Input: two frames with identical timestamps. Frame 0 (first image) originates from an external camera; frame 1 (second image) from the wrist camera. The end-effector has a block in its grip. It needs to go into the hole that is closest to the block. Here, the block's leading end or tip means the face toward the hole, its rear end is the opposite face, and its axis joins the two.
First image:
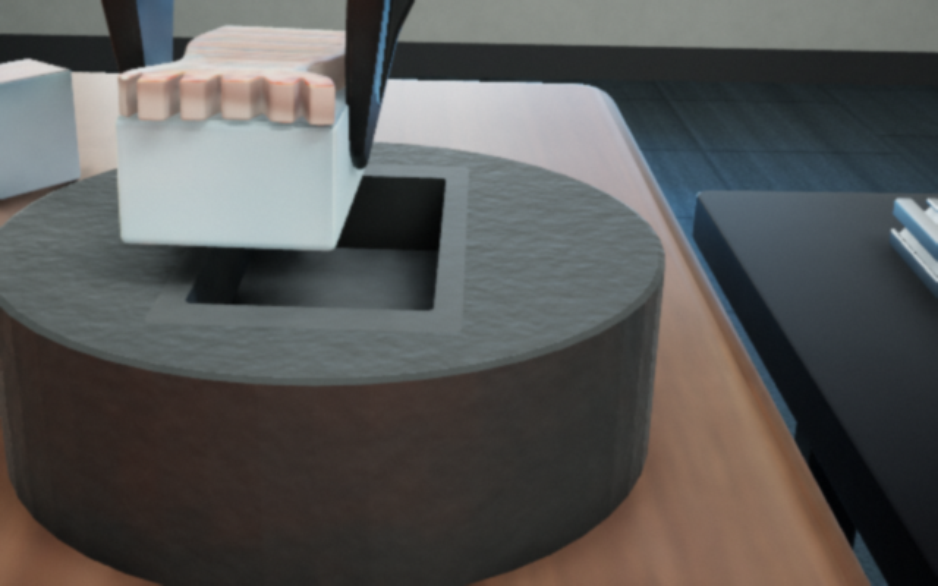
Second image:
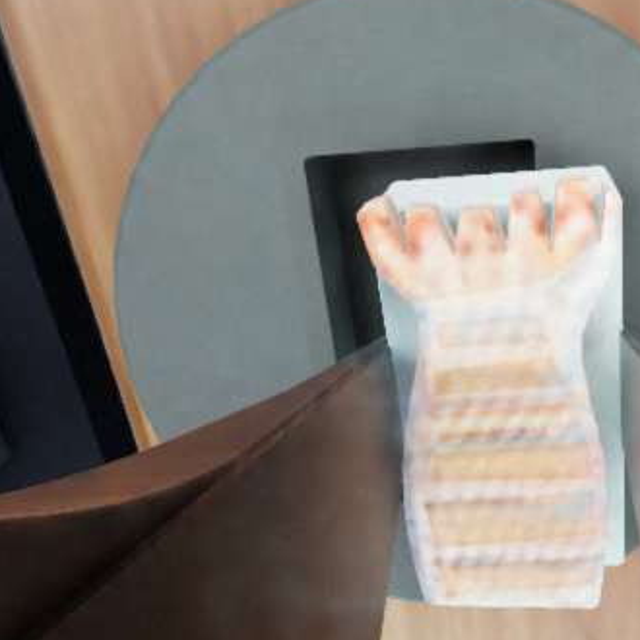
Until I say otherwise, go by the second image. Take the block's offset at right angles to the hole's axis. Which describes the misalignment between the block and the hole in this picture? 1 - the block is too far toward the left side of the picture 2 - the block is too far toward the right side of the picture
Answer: 2
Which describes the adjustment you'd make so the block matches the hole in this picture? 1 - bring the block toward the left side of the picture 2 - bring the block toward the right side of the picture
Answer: 1
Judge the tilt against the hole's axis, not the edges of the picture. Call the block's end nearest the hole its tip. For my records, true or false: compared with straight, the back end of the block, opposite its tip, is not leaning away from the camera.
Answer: False
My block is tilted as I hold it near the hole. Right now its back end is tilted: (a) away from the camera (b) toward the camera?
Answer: a
